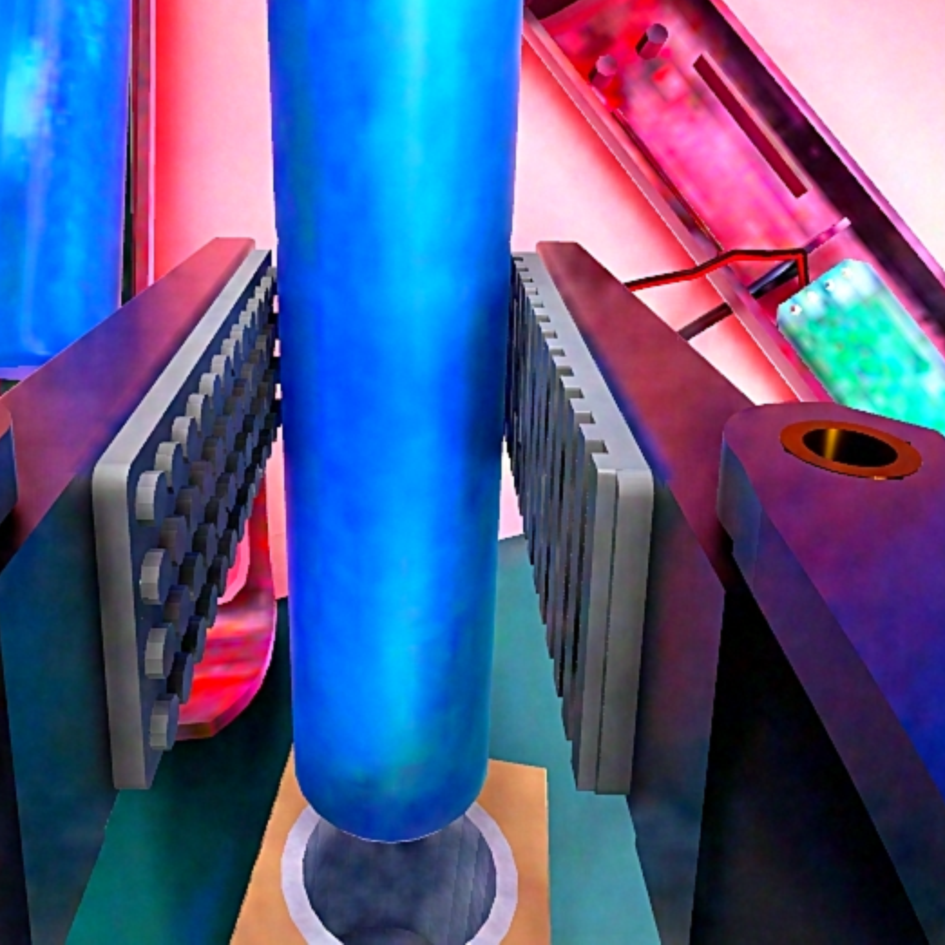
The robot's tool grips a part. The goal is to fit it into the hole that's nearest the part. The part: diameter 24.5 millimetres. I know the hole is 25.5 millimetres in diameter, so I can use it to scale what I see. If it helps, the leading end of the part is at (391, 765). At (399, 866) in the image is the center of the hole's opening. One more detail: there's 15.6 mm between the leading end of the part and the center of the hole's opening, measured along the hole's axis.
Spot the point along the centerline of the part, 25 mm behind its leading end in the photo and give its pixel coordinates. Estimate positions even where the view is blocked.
(392, 603)
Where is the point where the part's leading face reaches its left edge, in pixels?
(299, 758)
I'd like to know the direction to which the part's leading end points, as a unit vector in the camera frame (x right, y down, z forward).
[-0.01, 0.95, 0.31]
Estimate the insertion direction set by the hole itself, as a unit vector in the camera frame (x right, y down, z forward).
[-0.09, 0.96, 0.27]
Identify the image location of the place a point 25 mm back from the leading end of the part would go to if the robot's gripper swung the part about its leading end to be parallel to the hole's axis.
(408, 597)
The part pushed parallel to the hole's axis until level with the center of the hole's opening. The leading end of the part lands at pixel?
(381, 861)
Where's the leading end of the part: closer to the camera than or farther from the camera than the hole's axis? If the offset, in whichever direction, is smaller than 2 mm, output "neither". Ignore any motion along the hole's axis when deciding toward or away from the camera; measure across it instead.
neither
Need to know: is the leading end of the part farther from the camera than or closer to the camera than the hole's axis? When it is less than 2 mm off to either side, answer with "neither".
neither
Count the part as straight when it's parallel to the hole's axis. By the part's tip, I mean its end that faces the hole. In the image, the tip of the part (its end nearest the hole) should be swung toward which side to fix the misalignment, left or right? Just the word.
left
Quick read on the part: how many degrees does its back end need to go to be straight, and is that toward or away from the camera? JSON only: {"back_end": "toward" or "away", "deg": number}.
{"back_end": "away", "deg": 3}
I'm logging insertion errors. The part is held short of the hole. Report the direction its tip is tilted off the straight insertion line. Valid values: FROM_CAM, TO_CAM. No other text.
FROM_CAM
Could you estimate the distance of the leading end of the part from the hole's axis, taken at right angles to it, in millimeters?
3
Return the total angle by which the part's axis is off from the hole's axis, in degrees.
5
